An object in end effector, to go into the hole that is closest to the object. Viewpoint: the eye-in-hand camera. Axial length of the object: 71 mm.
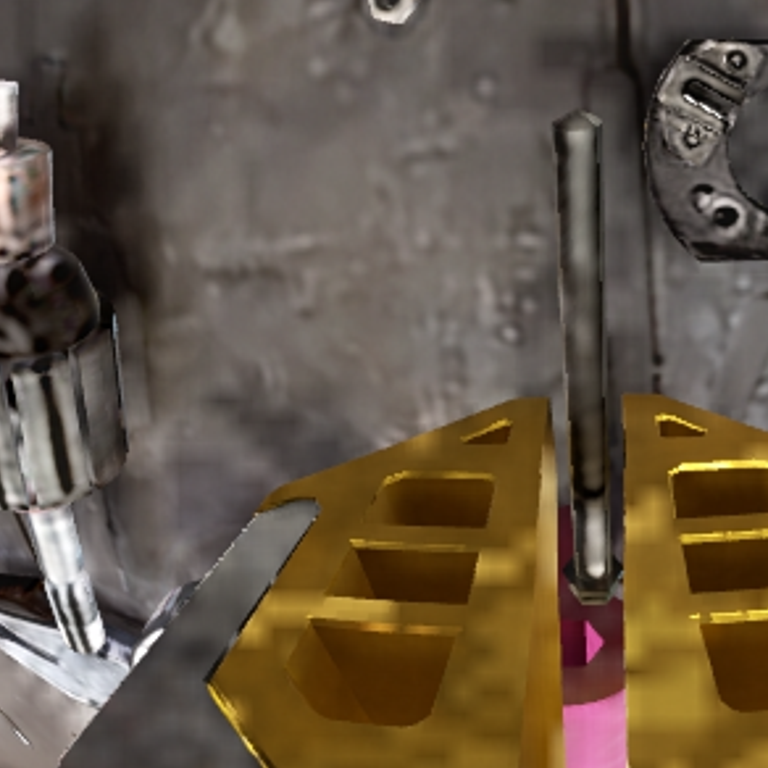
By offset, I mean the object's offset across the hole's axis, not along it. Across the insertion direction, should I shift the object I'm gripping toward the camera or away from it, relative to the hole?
I should shift it toward the camera.

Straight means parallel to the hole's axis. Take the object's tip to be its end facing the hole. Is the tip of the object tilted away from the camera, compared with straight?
Yes

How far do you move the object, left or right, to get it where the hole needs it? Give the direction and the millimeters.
4.5 mm left
